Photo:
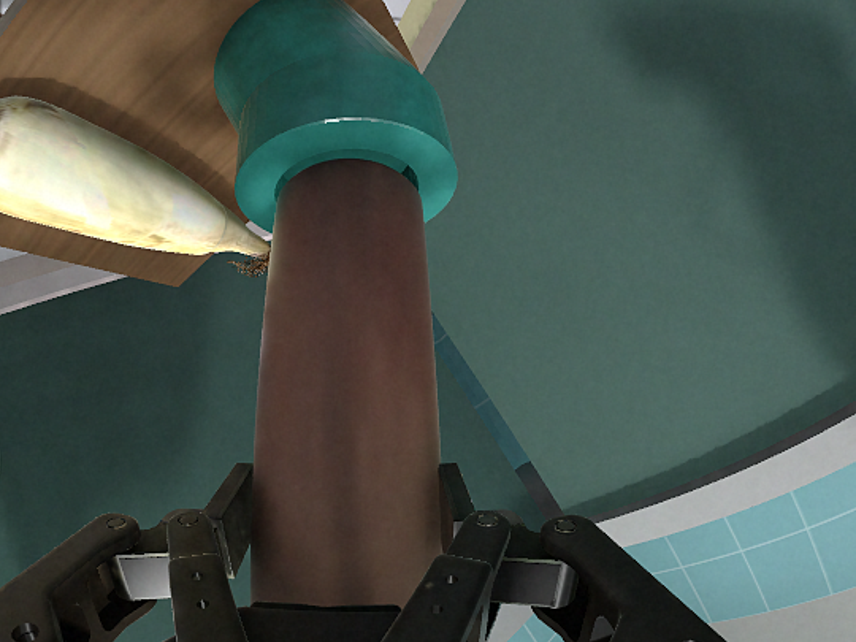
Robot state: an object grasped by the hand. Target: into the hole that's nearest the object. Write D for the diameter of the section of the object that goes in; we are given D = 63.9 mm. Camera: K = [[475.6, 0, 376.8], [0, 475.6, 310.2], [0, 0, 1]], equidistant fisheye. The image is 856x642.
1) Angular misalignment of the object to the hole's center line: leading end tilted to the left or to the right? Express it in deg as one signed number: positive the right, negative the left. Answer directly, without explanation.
4

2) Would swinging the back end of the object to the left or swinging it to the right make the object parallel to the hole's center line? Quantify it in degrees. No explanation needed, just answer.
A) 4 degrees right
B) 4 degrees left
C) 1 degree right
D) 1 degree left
A

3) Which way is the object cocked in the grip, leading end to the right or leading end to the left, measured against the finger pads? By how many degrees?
0 degrees

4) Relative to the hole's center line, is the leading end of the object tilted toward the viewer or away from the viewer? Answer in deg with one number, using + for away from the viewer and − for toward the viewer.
7

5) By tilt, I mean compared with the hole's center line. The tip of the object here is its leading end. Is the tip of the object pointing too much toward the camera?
No

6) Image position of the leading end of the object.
(349, 205)

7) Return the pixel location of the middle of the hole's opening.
(347, 194)

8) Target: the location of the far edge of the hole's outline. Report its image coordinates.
(349, 229)

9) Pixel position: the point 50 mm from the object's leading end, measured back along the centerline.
(348, 307)

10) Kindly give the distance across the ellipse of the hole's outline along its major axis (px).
145 px

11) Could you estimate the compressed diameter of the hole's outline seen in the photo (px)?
81 px

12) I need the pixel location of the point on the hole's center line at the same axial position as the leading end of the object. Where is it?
(347, 205)

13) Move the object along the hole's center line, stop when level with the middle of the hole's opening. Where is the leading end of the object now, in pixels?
(348, 194)

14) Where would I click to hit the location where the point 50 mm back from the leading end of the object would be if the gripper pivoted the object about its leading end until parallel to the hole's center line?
(358, 312)

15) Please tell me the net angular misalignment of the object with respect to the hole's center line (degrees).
8 degrees
